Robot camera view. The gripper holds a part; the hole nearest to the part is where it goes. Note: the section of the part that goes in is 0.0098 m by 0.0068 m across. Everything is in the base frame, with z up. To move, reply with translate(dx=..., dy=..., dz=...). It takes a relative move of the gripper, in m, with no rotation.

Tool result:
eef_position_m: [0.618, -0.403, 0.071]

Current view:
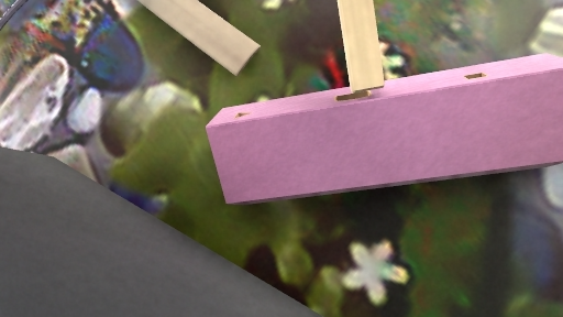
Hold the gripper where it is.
translate(dx=0.000, dy=0.000, dz=0.000)
